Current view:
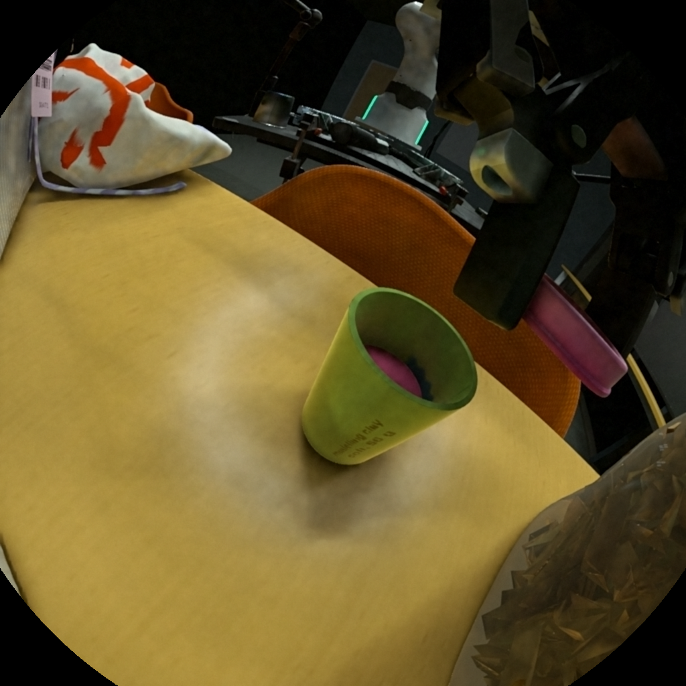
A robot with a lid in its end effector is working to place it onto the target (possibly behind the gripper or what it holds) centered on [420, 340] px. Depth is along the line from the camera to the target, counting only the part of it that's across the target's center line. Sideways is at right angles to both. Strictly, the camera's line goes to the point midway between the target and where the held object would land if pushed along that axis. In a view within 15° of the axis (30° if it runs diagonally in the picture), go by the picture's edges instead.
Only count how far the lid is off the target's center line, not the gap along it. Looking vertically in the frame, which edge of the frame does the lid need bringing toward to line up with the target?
The top edge
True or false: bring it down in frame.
False
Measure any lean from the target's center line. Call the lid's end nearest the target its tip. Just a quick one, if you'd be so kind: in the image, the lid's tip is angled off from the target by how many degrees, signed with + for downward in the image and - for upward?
+4°
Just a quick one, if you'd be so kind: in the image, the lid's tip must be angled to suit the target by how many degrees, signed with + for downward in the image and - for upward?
-4°
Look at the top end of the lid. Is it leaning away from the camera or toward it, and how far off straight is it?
Away from the camera, 3 degrees
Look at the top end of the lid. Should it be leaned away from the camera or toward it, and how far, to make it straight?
Toward the camera, 3 degrees
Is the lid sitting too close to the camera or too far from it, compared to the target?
Too far
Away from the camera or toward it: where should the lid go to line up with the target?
Toward it
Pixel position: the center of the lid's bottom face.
(553, 328)
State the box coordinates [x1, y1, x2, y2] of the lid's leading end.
[489, 271, 606, 397]
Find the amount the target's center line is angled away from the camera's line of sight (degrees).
58
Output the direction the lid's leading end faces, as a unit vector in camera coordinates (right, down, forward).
[-0.40, 0.69, 0.61]
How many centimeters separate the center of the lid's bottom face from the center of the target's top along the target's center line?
2.65 cm
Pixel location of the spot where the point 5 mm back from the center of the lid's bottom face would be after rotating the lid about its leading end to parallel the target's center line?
(565, 316)
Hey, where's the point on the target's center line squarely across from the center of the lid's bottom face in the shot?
(479, 270)
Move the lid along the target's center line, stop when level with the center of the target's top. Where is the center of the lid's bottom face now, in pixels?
(493, 382)
